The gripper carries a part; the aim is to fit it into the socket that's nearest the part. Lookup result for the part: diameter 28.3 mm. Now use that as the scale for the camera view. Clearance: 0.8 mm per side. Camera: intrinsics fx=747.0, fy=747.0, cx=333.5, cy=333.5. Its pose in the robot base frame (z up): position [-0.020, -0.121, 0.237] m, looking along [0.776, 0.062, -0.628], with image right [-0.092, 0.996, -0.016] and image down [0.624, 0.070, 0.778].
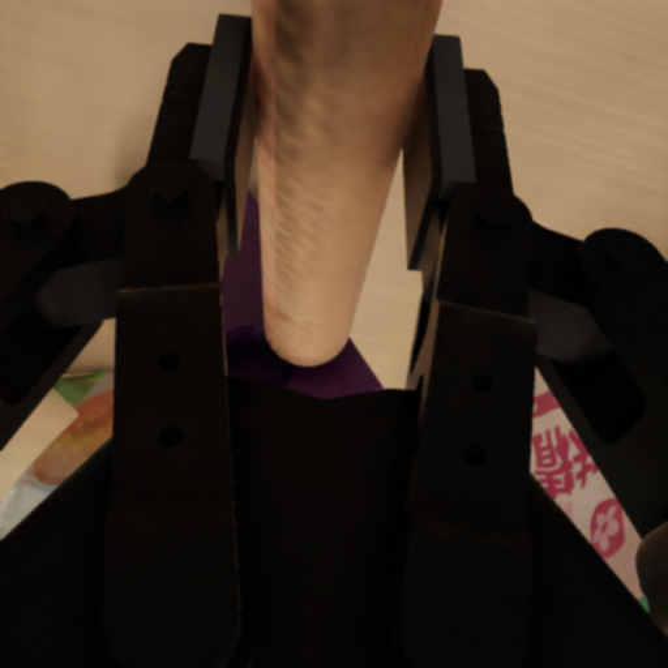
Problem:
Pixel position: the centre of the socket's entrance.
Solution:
(251, 360)
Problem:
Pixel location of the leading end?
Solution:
(306, 326)
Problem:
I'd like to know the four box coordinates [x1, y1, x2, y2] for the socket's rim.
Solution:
[205, 325, 296, 397]
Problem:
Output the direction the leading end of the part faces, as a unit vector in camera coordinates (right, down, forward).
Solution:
[-0.07, 0.33, 0.94]
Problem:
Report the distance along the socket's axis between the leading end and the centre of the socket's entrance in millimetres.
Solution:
7.9 mm
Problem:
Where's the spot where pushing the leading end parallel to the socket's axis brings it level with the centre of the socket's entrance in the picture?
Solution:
(305, 341)
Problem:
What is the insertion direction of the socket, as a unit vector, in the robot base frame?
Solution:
[1.00, 0.00, 0.00]
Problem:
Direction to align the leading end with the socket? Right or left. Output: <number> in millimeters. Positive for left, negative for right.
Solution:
17.6
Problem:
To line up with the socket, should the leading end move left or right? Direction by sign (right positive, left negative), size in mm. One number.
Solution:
-17.6
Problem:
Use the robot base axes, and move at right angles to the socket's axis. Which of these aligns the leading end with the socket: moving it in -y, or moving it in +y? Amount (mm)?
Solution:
-y, 17.4 mm
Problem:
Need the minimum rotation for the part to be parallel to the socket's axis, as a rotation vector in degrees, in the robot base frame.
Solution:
[0, -19, 0]
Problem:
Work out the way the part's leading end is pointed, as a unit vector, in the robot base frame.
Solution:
[0.94, 0.01, -0.33]
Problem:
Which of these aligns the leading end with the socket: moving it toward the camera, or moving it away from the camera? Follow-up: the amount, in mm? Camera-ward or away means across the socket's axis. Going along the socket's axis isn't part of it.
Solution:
toward, 9.2 mm
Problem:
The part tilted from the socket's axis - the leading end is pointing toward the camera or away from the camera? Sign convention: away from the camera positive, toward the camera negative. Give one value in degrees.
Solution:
19
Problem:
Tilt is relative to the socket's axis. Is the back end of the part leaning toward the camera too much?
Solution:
Yes
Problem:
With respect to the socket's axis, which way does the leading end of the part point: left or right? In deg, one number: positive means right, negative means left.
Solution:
1
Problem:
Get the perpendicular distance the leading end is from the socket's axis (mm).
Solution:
19.9 mm
